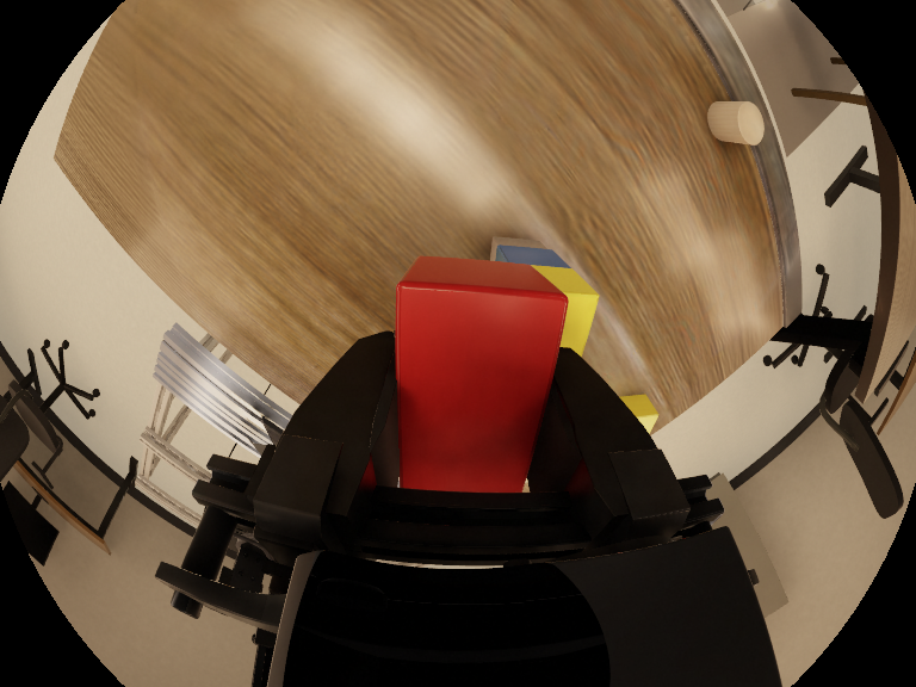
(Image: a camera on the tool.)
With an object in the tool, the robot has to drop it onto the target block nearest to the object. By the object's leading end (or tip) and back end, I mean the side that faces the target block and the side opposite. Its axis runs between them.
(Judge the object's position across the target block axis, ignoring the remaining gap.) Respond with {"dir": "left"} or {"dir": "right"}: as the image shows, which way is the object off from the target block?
{"dir": "left"}

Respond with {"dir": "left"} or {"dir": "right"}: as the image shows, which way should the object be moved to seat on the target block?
{"dir": "right"}

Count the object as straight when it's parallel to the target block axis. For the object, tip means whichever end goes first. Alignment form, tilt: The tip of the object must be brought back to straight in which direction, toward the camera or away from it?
The tip must be brought back 9° toward the camera.

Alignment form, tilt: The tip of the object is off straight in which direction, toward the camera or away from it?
The tip is off straight by 9° away from the camera.

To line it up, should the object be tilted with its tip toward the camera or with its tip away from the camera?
Tilt it 9° with its tip toward the camera.

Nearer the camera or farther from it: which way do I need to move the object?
Farther from it.

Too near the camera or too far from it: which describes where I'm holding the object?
Too near the camera.
